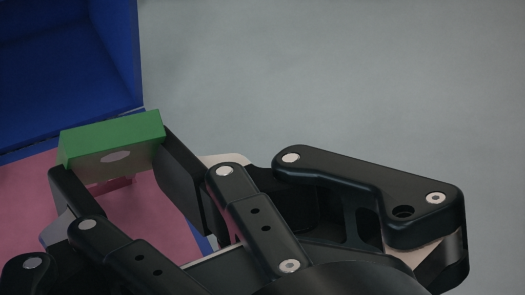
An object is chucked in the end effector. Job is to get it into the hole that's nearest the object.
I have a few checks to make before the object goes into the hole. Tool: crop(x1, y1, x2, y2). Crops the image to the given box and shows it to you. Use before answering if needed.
crop(0, 0, 230, 230)
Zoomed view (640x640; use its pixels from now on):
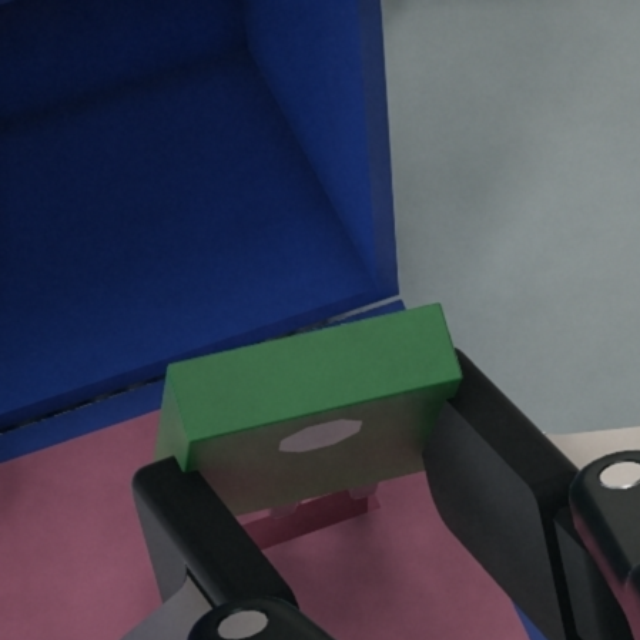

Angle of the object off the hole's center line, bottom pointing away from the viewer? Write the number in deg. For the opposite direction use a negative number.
11.5

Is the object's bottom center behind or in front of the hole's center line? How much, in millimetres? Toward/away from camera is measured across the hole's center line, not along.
Behind, 1.7 mm

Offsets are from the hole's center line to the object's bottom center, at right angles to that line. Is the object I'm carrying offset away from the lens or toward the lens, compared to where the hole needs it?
It's offset away from the lens.

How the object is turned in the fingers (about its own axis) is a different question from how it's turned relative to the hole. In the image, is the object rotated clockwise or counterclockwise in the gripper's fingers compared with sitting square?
clockwise

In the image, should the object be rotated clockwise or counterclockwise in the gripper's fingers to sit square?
counterclockwise

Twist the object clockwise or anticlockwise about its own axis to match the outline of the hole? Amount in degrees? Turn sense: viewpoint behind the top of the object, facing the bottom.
Anticlockwise, 5.8 deg

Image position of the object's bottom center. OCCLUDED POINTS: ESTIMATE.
(277, 513)

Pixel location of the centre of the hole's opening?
(279, 528)

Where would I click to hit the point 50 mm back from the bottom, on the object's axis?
(313, 382)

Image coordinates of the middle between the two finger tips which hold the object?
(307, 475)

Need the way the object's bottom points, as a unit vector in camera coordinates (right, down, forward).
[-0.20, 0.31, 0.93]

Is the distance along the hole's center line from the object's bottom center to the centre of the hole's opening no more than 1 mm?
Yes

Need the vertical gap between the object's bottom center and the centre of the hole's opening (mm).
0.5 mm

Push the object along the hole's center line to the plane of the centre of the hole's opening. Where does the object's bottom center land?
(277, 515)
